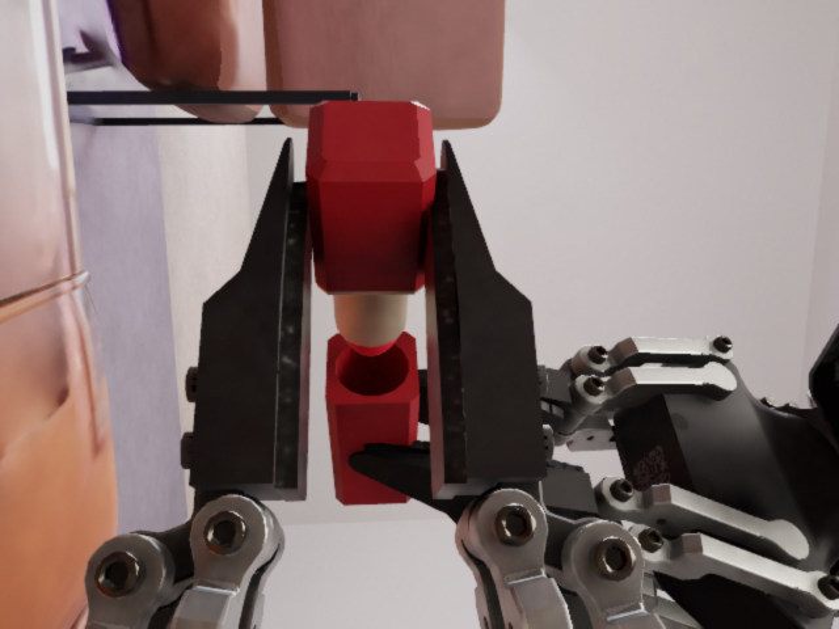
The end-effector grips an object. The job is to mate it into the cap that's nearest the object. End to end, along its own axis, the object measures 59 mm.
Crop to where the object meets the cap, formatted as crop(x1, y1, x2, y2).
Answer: crop(200, 180, 510, 490)
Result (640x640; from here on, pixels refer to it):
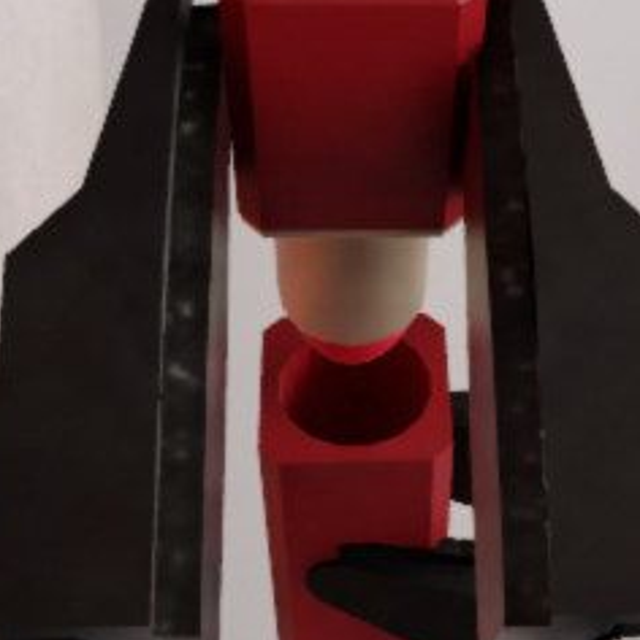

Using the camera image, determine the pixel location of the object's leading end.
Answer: (352, 338)

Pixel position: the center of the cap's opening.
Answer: (355, 385)

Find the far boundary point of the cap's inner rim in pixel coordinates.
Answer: (353, 327)

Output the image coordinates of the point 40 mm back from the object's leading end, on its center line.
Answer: (352, 74)

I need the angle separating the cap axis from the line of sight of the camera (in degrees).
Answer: 39 degrees

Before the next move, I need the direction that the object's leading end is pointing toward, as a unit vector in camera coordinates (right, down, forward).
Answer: [-0.05, 0.62, 0.79]

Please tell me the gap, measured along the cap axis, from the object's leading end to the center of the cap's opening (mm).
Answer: 4 mm

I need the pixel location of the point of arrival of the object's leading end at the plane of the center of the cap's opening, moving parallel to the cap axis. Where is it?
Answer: (352, 360)

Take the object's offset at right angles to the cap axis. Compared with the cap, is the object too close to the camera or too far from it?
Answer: Too far

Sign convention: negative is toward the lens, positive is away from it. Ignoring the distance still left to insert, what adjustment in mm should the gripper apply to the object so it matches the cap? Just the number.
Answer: -4

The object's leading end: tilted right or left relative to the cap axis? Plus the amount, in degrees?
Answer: left, 1 degree

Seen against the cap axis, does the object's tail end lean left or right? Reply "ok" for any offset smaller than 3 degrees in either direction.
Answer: ok

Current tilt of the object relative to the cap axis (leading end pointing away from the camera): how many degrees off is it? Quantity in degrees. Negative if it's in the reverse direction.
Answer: +5

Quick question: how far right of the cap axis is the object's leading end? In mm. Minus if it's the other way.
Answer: 0
